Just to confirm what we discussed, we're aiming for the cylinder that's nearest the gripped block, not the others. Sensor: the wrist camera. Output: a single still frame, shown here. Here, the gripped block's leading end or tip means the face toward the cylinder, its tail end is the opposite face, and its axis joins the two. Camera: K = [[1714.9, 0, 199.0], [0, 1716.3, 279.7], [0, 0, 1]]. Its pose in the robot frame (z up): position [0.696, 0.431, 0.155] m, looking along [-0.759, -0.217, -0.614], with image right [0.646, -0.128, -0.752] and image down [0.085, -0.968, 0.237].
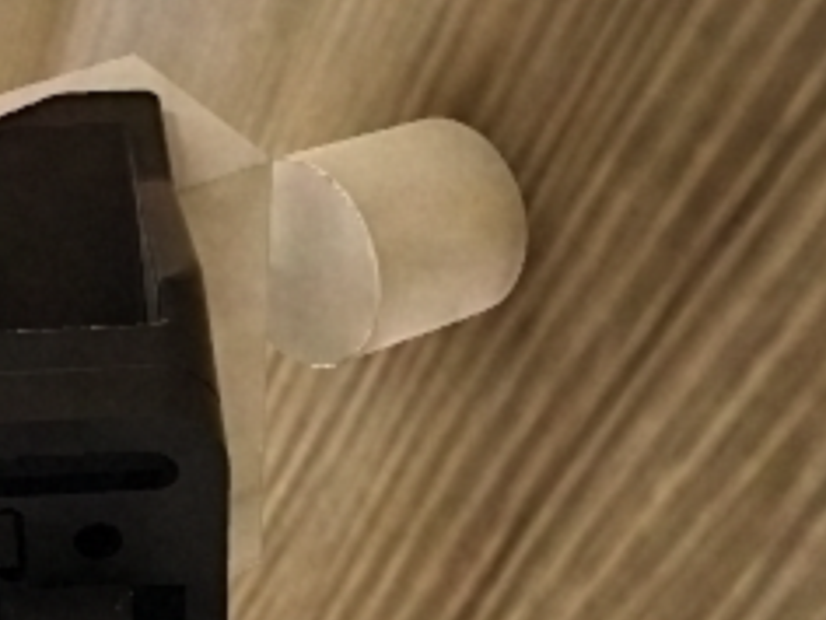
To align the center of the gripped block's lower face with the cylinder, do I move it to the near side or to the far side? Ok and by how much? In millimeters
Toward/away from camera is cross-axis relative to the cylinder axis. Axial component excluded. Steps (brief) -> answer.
Leading end at [200, 317], cylinder at [297, 264]
Gap along the axis ≈ 20.1 mm
Pushed straight on, it lands at [315, 279]
Its miss has a component of 11.6 px to the near side
Scale that way ≈ 5.0 px/mm
Offset = 11.6 / 5.0 = 2.3 mm
=> 2.3 mm to the far side
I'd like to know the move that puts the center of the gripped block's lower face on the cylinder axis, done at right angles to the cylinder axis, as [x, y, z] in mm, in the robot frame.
[-3.0, 1.8, 0.0]
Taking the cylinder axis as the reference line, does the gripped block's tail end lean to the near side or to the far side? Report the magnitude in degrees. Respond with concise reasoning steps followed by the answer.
If it were straight, the gripped block would be seen about 52° from end-on
It's seen about 64° from end-on
Its tail end leans 64 - 52 = 12° to the far side, so its leading end points to the near side
=> 12° to the far side
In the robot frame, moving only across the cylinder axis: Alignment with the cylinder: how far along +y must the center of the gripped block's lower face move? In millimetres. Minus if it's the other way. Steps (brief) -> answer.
Move toward the bottom of the picture ≈ -2.6 mm, along [0.29, -0.96, 0.00]
Move to the far side ≈ 2.3 mm, along [-0.96, -0.29, 0.00]
y: -2.6 × -0.96 + 2.3 × -0.29 = 1.8 mm
=> 1.8
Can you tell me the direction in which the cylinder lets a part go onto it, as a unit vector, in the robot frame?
[0.00, 0.00, -1.00]
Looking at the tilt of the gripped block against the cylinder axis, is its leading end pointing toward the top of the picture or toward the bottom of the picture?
Up
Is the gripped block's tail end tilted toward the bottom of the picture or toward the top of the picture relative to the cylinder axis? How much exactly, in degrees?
3° down
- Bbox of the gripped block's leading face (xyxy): [134, 51, 273, 564]
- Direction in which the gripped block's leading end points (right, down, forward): [0.84, -0.32, 0.44]
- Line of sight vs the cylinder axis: 49°
